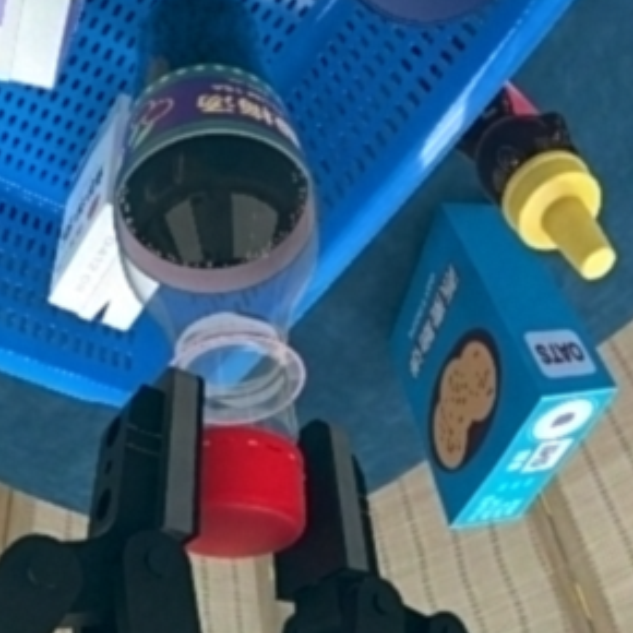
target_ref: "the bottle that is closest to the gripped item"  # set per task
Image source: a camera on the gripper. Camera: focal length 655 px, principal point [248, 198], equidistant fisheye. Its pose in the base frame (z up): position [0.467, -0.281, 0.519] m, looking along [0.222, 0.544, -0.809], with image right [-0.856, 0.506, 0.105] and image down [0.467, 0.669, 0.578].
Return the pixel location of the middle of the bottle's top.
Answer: [241, 442]
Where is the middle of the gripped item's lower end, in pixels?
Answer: [231, 464]
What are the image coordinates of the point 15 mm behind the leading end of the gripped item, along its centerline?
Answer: [231, 526]
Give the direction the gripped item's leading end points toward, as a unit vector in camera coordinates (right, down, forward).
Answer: [-0.01, -0.59, 0.81]
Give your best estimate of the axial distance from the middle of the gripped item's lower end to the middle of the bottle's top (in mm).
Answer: 4 mm
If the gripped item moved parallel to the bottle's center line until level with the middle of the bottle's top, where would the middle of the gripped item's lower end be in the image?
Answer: [229, 450]
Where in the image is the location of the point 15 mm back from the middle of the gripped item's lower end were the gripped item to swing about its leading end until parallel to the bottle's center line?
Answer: [237, 525]
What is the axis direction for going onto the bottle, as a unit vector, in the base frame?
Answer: [0.00, 0.00, -1.00]
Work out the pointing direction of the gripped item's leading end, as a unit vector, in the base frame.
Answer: [-0.08, 0.04, -1.00]
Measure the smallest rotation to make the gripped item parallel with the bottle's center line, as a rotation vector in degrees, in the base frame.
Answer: [-2, -5, 0]
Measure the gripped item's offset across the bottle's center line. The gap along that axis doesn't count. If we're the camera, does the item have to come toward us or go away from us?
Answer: toward us
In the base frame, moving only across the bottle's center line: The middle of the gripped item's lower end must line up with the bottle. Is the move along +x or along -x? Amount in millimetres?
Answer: -x, 4 mm
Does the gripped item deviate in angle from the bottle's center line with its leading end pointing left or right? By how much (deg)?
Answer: right, 5 degrees
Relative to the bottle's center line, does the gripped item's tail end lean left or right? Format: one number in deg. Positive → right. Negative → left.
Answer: -5
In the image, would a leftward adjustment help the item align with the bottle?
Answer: No
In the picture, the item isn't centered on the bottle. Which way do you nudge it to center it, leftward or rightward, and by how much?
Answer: Rightward, 3 mm
